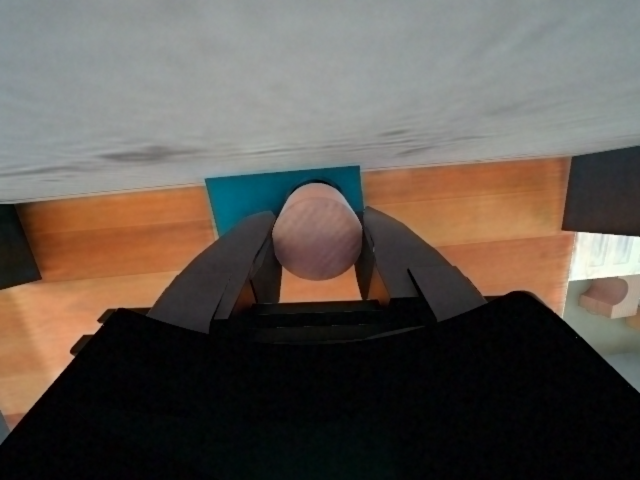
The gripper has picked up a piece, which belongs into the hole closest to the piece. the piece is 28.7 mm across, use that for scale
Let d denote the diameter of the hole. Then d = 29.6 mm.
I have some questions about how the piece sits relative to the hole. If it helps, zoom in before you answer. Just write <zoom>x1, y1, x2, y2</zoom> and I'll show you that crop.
<zoom>240, 130, 390, 280</zoom>
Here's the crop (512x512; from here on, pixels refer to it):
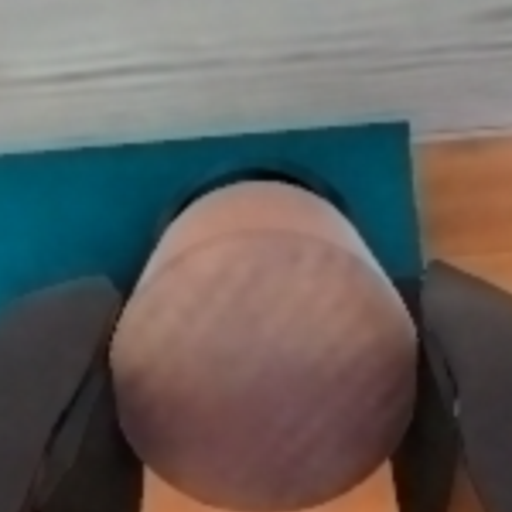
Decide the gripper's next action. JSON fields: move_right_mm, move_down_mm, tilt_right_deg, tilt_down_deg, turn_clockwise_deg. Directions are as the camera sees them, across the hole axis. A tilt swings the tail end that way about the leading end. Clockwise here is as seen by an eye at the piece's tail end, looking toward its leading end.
{"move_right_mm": -0.2, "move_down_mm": -2.9, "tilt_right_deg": 1, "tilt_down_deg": -12, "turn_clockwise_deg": 0}
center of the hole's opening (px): (258, 269)
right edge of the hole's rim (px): (367, 269)
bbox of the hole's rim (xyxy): [148, 156, 366, 376]
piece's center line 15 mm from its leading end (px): (263, 334)
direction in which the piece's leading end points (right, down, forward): [-0.03, -0.39, 0.92]
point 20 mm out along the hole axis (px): (264, 279)
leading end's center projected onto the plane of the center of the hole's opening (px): (259, 291)
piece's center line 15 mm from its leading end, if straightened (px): (265, 306)
